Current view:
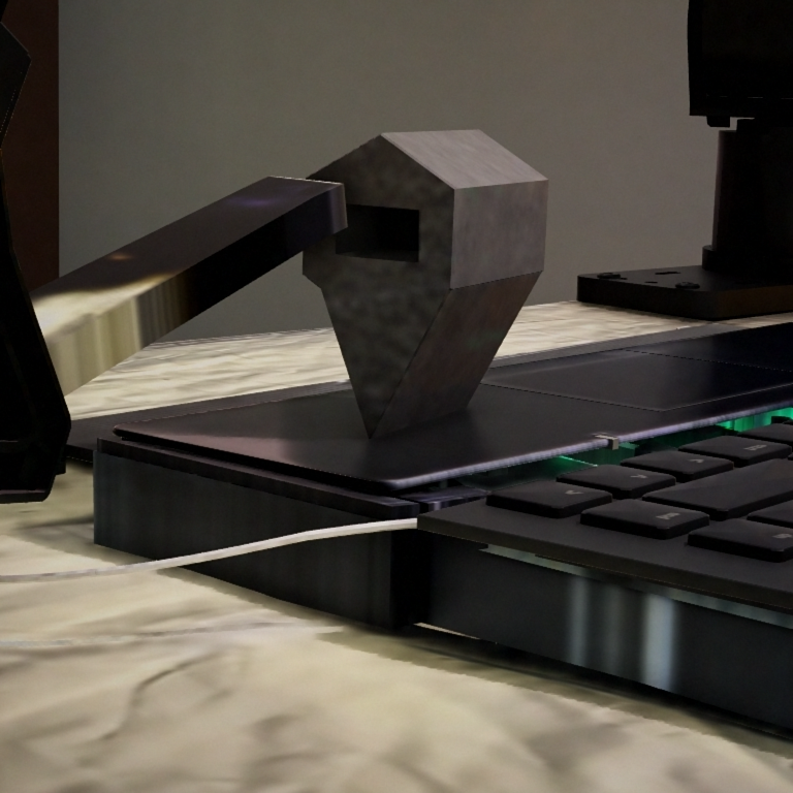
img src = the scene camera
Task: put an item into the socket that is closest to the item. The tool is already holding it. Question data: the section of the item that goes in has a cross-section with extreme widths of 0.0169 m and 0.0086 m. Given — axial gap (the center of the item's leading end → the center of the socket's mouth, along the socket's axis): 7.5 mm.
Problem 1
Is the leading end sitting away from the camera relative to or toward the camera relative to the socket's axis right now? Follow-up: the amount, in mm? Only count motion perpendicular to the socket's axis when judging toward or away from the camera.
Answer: Away, 9.7 mm

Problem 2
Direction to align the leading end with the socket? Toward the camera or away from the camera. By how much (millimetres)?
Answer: Toward, 9.7 mm

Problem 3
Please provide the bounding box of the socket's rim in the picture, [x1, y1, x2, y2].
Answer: [333, 202, 420, 263]

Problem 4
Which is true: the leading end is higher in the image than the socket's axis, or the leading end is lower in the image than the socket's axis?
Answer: Higher

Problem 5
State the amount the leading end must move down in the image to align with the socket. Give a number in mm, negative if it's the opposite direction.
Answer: +7.5

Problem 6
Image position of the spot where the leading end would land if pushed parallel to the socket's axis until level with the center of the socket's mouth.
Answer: (328, 198)

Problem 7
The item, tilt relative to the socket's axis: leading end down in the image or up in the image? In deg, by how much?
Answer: Up, 11 degrees

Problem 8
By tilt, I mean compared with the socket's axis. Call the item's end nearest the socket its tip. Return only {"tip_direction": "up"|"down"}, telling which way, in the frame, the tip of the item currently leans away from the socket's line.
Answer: {"tip_direction": "up"}

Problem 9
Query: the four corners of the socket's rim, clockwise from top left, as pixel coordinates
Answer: (335, 202), (420, 209), (418, 263), (333, 255)

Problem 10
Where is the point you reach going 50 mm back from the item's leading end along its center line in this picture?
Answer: (171, 272)

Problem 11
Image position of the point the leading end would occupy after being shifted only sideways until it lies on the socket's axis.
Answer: (358, 235)

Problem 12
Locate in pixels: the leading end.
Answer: (309, 200)

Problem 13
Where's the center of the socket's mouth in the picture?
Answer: (376, 232)

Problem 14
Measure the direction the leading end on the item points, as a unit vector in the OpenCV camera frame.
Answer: [0.42, -0.33, 0.85]

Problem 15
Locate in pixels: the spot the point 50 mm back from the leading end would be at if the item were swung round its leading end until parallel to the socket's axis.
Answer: (161, 214)
